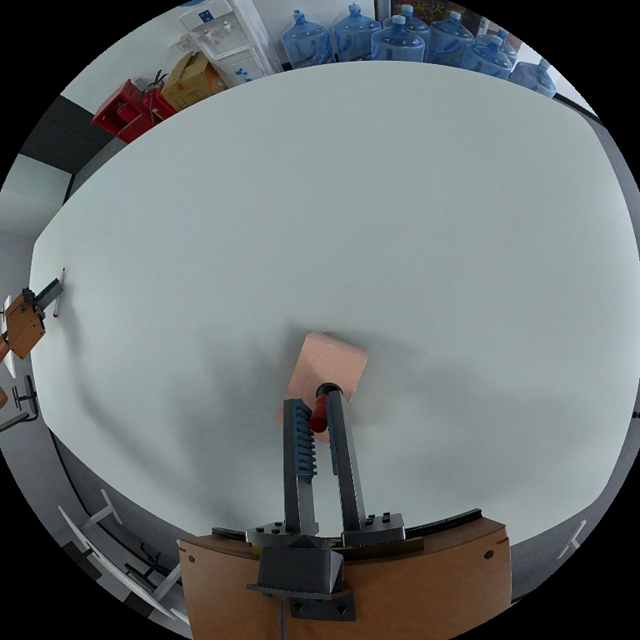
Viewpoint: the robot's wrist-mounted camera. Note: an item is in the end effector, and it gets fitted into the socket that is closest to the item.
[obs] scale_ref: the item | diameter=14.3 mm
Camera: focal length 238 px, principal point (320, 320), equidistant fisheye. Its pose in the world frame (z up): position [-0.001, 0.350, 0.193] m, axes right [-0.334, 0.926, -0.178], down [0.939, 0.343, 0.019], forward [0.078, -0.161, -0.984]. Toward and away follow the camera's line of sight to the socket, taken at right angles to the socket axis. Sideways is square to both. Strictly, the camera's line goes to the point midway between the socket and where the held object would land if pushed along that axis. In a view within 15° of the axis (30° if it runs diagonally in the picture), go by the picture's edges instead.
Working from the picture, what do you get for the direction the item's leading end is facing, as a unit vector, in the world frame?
[-0.01, -0.03, -1.00]

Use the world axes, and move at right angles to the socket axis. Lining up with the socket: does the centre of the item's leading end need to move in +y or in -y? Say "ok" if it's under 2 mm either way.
ok

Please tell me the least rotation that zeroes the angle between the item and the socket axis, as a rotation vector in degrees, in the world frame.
[1, 0, 0]

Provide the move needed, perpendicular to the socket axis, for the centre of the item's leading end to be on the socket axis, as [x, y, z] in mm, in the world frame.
[-3.6, 0.0, 0.0]

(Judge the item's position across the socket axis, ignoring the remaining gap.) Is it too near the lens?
No

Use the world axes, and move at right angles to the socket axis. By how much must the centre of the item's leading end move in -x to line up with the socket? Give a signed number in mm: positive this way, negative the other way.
+4
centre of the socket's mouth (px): (329, 395)
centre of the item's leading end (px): (325, 403)
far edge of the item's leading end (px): (322, 412)
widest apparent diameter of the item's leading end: 21 px
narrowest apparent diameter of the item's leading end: 19 px
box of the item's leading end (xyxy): [315, 394, 336, 413]
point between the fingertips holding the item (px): (316, 403)
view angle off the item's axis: 23°
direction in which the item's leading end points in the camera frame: [0.16, -0.03, 0.99]
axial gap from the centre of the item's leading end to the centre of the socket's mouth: 8 mm
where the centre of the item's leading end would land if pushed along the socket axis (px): (327, 399)
